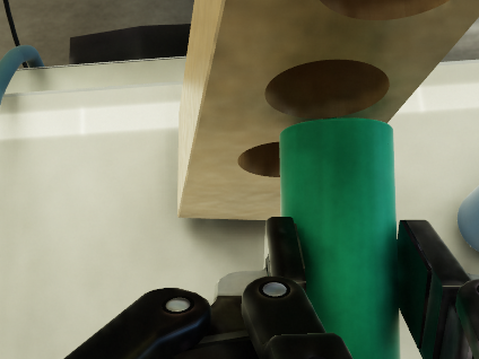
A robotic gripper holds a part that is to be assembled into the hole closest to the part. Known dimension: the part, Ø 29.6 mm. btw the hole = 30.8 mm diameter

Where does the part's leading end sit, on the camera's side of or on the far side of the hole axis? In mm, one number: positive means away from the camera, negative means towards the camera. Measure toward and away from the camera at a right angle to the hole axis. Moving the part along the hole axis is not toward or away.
11.6

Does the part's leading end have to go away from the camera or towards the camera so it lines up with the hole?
towards

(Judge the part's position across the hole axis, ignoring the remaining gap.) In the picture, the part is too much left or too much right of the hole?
Too much right

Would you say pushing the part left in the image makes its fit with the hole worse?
No

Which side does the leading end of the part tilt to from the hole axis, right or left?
right

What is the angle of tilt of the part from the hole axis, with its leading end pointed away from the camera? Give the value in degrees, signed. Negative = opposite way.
-10.5

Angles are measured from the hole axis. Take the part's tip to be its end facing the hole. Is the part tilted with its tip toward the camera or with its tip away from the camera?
It's tilted 10.5° with its tip toward the camera.

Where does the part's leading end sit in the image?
(335, 131)

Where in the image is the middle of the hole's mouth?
(326, 91)

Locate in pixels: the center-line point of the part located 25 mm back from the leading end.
(337, 225)

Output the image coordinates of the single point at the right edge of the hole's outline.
(389, 85)

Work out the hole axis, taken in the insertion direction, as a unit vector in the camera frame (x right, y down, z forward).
[0.00, -0.96, 0.28]

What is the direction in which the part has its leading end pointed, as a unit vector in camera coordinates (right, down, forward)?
[-0.01, -1.00, 0.09]

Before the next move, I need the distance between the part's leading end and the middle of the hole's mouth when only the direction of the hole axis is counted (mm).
5.9

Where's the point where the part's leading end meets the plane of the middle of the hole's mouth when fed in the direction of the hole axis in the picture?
(334, 111)

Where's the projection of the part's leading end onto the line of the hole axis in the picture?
(327, 112)

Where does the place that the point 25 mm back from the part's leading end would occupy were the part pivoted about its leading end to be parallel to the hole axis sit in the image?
(340, 221)
